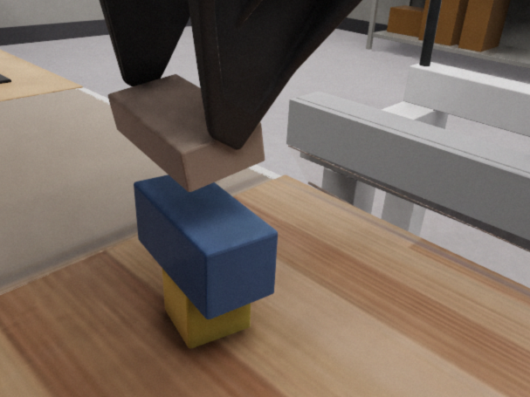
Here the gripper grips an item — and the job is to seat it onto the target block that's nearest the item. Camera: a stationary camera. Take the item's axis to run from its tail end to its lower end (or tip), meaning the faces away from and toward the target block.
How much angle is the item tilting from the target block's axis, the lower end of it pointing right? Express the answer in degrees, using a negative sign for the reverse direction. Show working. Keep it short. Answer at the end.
Lower end at [185, 143]
10 mm back along its center line: [179, 116]
If it were straight, that would be at [184, 115]
The difference has a component of 4.5 px left
At about 3.01 px/mm, that's 4.5 / 3.01 = 1.5 mm
Its tail end leans asin(1.5 / 10) = 9° that way, so its lower end points right
=> +9
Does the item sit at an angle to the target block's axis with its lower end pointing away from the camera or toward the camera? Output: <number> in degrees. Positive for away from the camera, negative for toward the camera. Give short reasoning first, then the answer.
If it were straight, the item would be seen about 68° from end-on
It's seen about 64° from end-on
Its tail end leans 68 - 64 = 4° toward the camera, so its lower end points away from the camera
=> +4
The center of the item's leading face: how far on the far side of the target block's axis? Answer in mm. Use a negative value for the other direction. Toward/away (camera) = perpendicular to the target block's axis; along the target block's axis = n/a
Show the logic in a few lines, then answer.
Lower end at [185, 143], target block at [200, 204]
Gap along the axis ≈ 21.0 mm
Pushed straight on, it lands at [187, 196]
Its miss has a component of 7.9 px away from the camera
Scale that way ≈ 1.29 px/mm
Offset = 7.9 / 1.29 = 6.1 mm
=> +6.1
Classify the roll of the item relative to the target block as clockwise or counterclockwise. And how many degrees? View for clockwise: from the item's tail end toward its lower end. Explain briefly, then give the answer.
Across its lower end, its midline runs from [148, 157] to [219, 130]
Matched to the target block, that would run from [148, 157] to [219, 130]
So it's rolled about 0°
=> 0 deg
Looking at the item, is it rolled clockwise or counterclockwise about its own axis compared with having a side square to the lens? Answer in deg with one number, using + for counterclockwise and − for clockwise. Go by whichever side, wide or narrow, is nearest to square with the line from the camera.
+22
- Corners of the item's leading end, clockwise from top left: [116, 128], [182, 106], [266, 160], [188, 193]
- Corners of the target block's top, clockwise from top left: [131, 181], [197, 166], [280, 230], [205, 254]
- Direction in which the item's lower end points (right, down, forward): [0.08, 0.81, 0.58]
